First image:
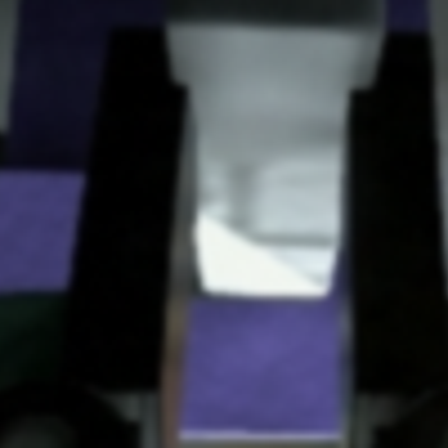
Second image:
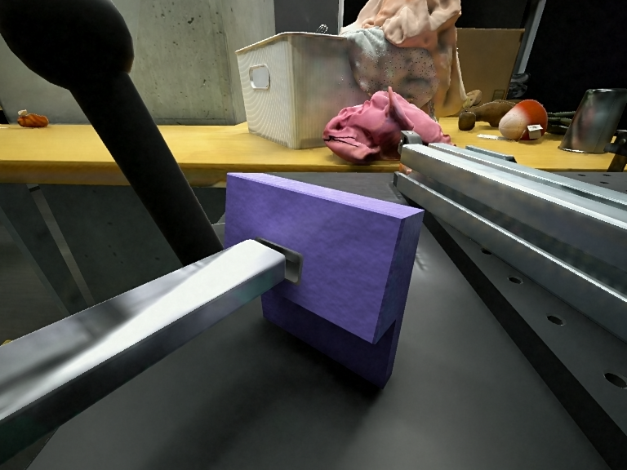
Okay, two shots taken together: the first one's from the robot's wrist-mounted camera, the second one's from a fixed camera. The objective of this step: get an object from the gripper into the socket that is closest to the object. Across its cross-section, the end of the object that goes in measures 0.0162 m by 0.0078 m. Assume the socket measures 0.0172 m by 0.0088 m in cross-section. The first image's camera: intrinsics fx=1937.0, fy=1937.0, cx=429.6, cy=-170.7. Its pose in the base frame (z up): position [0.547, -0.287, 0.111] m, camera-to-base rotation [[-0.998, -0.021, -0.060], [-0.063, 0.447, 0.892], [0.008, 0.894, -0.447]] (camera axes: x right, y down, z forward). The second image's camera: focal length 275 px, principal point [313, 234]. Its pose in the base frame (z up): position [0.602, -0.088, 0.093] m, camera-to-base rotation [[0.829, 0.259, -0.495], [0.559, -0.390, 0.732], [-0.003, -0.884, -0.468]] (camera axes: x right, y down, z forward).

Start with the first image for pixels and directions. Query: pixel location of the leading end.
[268, 265]
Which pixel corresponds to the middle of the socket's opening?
[249, 260]
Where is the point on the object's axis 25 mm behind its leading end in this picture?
[270, 230]
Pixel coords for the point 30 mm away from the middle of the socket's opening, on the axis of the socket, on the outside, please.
[252, 256]
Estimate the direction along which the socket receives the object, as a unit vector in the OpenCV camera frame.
[-0.10, 0.23, 0.97]
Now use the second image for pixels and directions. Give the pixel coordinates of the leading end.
[268, 256]
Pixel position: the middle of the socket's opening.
[276, 260]
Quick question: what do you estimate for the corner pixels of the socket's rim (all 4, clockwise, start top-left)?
[257, 237], [300, 255], [297, 283], [255, 263]
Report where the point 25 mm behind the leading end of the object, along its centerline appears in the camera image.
[193, 296]
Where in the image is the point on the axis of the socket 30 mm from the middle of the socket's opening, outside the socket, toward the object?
[179, 294]
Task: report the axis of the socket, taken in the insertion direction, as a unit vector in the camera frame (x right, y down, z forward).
[0.58, -0.17, 0.80]
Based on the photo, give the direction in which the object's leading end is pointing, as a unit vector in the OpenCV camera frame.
[0.58, -0.31, 0.76]
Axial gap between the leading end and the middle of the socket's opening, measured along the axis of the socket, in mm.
0.9 mm
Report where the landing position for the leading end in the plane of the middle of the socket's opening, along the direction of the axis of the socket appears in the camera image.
[270, 255]
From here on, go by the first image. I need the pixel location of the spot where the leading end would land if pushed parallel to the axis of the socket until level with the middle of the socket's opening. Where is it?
[267, 265]
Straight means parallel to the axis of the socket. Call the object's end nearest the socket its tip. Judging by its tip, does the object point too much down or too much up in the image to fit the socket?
down
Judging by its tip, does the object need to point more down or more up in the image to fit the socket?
up
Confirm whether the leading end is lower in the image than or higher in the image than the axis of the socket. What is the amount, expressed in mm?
lower, 0.6 mm
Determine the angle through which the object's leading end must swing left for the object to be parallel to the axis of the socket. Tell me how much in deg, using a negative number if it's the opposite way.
1
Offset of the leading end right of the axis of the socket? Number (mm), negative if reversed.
2.4
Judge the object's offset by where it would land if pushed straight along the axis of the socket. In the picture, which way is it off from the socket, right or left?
right
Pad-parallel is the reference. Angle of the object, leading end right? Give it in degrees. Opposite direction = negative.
-1
